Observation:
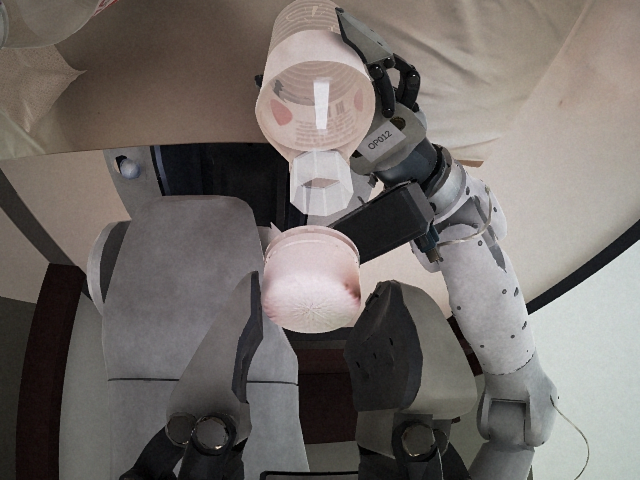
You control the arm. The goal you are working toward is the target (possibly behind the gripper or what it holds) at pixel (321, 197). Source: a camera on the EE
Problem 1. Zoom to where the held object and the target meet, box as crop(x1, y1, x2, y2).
crop(170, 110, 440, 380)
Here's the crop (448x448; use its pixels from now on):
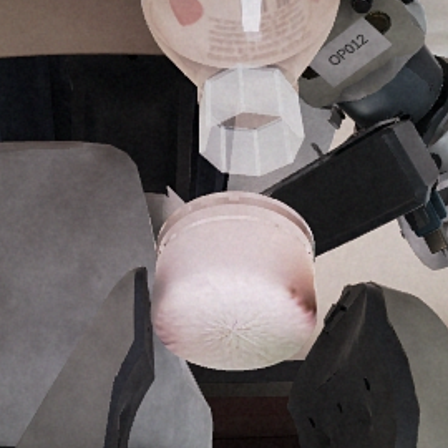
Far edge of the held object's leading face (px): (239, 303)
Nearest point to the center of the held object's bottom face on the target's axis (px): (260, 262)
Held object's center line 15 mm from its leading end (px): (234, 308)
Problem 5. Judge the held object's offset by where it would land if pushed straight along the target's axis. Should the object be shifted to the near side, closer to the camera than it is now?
No
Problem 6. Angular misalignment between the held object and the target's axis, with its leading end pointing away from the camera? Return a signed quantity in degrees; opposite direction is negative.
17
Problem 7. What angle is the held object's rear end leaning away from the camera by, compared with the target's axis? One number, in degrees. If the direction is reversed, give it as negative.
-17
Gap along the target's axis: 34 mm
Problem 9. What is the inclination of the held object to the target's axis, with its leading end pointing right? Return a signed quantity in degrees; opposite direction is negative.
2
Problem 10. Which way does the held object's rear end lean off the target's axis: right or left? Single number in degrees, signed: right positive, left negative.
-2
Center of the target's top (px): (251, 144)
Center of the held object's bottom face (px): (235, 253)
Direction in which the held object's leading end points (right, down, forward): [0.00, -0.66, 0.76]
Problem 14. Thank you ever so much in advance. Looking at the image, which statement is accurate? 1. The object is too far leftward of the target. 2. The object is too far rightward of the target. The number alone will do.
1
